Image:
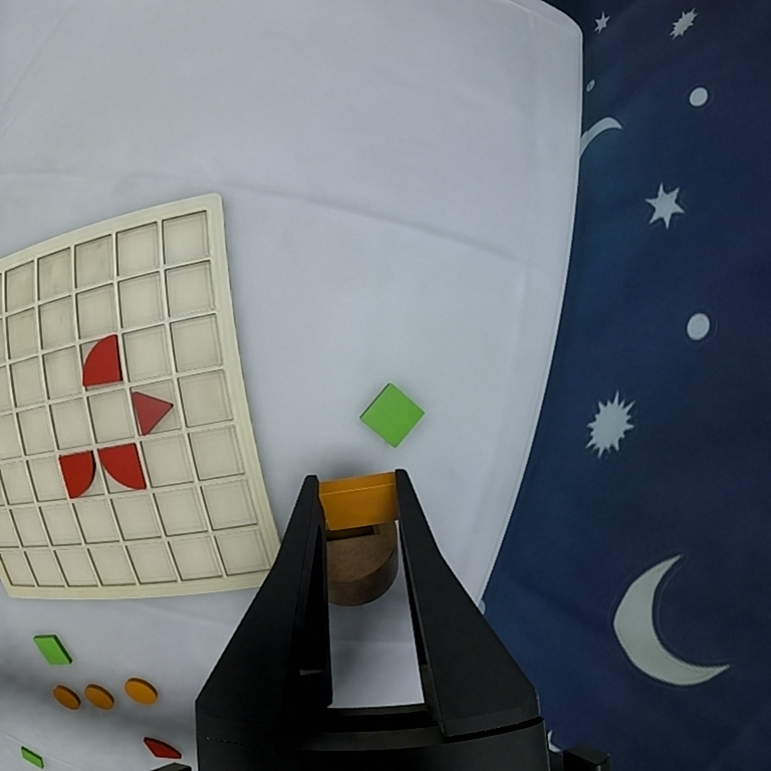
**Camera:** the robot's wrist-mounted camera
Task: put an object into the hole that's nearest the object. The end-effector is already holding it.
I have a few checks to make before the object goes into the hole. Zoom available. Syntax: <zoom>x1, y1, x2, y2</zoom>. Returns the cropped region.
<zoom>290, 410, 510, 630</zoom>
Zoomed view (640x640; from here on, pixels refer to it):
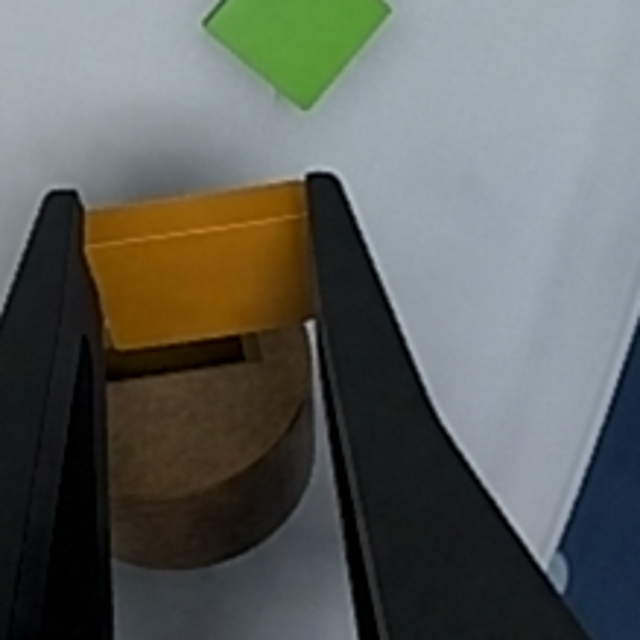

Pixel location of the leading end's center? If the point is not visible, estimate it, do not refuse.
[214, 320]

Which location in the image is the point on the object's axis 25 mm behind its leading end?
[195, 215]

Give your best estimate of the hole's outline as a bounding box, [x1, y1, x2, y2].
[67, 330, 245, 387]

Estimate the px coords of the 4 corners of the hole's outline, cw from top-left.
[67, 355], [239, 330], [245, 361], [70, 387]

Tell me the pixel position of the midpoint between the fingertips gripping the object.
[194, 201]

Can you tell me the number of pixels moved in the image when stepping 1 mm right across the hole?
6.6

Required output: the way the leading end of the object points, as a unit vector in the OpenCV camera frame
[0.04, 0.73, 0.69]

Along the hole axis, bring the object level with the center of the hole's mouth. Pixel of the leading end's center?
[229, 418]

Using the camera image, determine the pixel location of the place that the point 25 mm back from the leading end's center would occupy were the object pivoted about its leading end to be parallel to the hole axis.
[195, 197]

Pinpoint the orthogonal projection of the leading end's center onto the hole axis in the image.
[131, 255]

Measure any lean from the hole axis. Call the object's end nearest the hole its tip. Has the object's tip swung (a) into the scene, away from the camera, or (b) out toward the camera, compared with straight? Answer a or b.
a

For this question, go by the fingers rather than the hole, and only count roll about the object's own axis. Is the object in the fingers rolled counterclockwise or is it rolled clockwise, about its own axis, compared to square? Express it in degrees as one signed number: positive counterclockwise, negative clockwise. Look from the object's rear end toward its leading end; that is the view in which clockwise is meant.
+5

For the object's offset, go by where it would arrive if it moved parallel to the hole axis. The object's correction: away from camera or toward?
Away from the camera.

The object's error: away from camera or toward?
Toward the camera.
